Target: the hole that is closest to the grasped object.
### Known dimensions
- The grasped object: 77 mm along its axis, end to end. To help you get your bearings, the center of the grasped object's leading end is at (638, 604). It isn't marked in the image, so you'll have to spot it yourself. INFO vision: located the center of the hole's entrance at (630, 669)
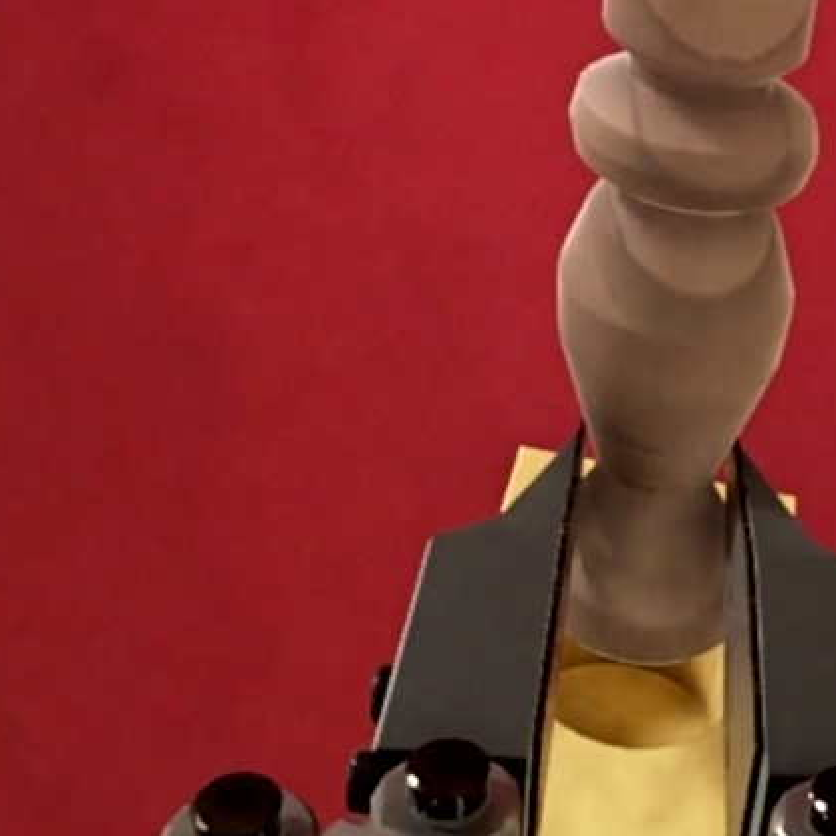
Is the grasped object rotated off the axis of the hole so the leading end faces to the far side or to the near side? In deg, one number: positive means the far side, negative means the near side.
-1
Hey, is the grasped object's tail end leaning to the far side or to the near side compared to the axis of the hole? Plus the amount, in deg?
1 degree to the far side
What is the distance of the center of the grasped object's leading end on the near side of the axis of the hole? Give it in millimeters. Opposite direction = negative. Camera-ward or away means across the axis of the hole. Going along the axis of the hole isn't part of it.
3
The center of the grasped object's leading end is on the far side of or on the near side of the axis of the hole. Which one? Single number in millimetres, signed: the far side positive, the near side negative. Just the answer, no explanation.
-3
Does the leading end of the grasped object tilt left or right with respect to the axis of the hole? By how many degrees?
0 degrees
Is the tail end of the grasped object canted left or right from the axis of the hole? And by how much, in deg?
0 degrees
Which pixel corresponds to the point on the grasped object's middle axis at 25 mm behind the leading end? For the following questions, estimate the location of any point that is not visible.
(669, 438)
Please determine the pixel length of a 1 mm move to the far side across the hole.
6.2
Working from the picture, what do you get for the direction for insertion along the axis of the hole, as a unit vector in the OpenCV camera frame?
[-0.18, 0.74, 0.65]
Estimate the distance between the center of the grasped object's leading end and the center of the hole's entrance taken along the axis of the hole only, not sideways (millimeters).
15
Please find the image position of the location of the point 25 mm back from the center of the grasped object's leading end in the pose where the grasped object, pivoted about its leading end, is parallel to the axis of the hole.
(670, 442)
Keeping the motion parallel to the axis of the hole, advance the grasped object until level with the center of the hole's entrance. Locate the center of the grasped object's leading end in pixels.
(622, 689)
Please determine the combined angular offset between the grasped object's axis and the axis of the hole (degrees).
1
